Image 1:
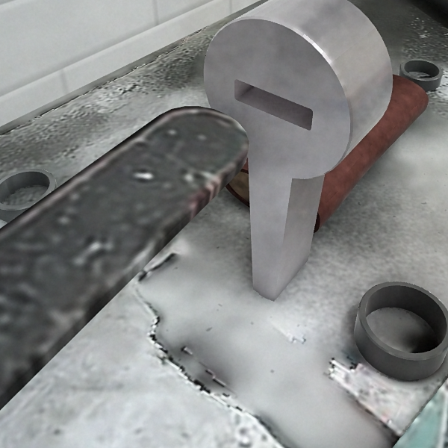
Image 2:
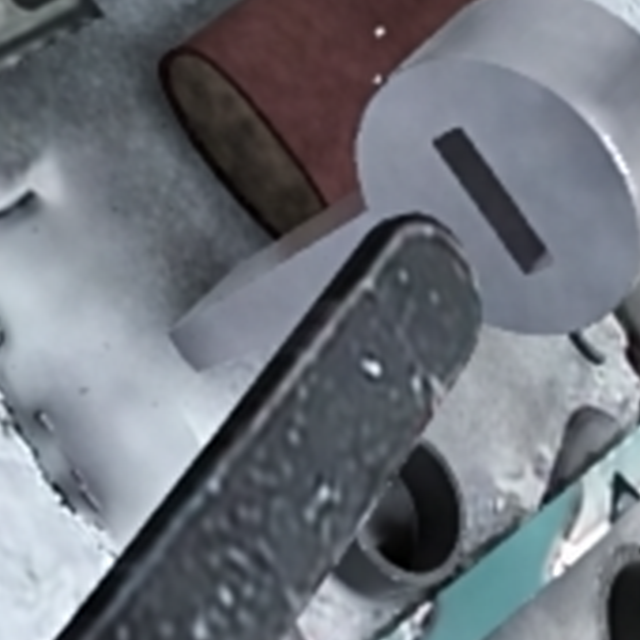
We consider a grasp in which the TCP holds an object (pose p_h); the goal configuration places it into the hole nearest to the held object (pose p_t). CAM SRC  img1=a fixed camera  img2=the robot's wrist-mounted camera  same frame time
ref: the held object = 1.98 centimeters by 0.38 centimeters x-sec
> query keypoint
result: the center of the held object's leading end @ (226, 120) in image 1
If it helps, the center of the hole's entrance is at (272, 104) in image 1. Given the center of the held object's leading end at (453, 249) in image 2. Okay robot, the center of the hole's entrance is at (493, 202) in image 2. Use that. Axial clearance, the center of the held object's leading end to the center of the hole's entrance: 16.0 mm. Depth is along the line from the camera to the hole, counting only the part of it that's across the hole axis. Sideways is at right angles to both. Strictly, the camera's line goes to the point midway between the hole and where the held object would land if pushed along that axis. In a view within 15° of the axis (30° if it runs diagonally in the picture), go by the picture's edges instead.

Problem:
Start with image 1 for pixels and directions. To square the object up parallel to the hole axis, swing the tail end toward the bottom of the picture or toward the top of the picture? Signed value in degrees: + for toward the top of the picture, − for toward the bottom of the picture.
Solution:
2

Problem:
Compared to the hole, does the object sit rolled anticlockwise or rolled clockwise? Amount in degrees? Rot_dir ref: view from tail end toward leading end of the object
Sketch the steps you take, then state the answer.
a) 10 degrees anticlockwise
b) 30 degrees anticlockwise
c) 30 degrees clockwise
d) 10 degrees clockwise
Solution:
Across its leading end, its midline runs from (206, 109) to (246, 131)
Matched to the hole, that would run from (206, 112) to (246, 128)
So it's rolled about 10° clockwise
Answer: d

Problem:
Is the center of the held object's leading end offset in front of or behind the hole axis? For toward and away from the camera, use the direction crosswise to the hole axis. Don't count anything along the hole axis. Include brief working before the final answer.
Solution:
Image 1: leading end at (226, 120), hole at (272, 104)
Image 2: leading end at (453, 249), hole at (493, 202)
Let g be the gap along the axis, d the offset away from image 1's camera, and s the offset downward in image 1
s ≈ -3.3 mm
In image 1 it looks 9.6 mm out along the axis: 0.71 g + 0.71 d + 0.01 s = 9.6
In image 2 it looks 0.2 mm across the axis (right is positive): -0.83 d + 0.55 s = 0.2
Solving: g = 16.0 mm, d = -2.4 mm
Answer: In front

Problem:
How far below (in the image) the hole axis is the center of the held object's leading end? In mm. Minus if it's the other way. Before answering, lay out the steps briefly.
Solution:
Leading end at (226, 120), hole at (272, 104)
Gap along the axis ≈ 16.0 mm
Pushed straight in, it lands at (269, 88)
Its miss has a component of 14.5 px toward the top of the picture
Scale that way ≈ 4.35 px/mm
Offset = 14.5 / 4.35 = 3.3 mm
Answer: -3.3

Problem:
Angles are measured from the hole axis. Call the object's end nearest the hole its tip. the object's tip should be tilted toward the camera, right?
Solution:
yes

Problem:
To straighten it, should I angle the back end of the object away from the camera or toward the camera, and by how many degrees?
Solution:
Away from the camera, 4 degrees

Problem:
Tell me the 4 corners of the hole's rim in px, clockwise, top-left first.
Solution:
(234, 78), (313, 110), (311, 131), (234, 99)

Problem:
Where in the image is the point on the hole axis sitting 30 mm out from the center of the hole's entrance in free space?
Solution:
(187, 171)

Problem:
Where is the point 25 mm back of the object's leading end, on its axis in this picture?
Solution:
(149, 185)

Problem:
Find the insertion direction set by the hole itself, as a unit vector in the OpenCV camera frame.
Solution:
[0.54, -0.51, 0.67]

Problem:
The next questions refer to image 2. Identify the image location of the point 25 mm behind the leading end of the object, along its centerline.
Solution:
(364, 375)

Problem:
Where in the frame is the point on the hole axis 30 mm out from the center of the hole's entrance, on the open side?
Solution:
(380, 327)

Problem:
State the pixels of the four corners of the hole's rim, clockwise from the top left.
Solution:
(429, 141), (459, 124), (557, 263), (525, 277)

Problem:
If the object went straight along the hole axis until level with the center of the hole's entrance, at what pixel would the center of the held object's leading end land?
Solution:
(510, 185)

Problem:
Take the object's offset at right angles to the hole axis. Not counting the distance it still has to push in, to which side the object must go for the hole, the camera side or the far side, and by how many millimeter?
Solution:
To the far side, 4.1 mm.

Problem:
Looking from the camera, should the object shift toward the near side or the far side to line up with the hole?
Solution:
Far side
